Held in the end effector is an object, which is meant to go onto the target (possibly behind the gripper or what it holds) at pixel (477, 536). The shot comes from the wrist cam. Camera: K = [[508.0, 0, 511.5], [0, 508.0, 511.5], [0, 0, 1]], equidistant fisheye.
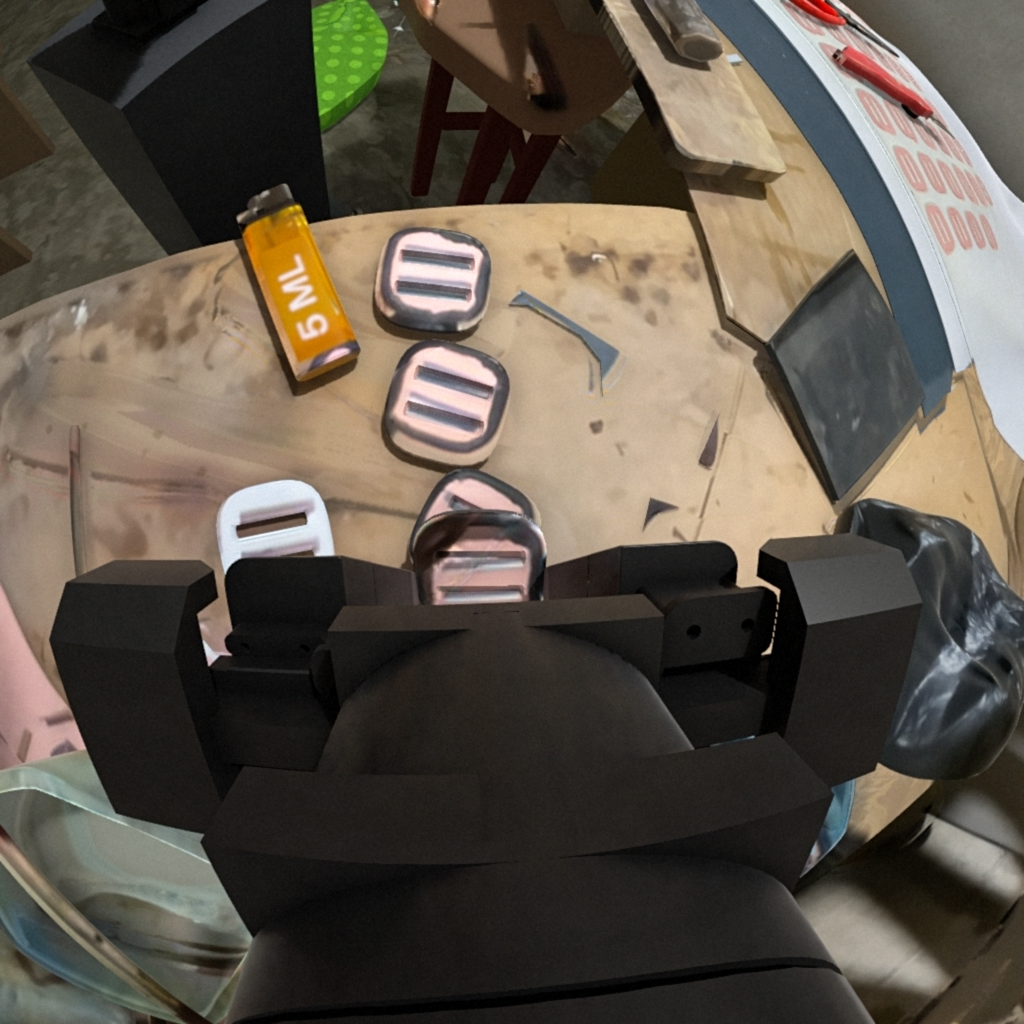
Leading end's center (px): [479, 564]
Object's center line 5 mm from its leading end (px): [479, 573]
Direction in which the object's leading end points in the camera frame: [-0.06, -0.47, 0.88]
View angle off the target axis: 11.2 deg
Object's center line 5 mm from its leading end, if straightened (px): [482, 566]
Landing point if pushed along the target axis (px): [473, 561]
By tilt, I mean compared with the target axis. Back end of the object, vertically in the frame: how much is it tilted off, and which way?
27.1°, down
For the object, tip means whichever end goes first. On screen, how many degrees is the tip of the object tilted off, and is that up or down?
27.1°, up
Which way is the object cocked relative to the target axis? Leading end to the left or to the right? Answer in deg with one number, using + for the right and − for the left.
+9.6
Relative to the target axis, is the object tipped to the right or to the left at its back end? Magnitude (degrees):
Left, 9.6 deg
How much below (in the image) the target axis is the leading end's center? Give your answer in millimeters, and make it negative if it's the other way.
+8.9
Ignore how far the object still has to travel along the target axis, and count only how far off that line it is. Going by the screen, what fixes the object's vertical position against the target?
Bring it higher
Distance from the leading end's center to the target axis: 9.0 mm
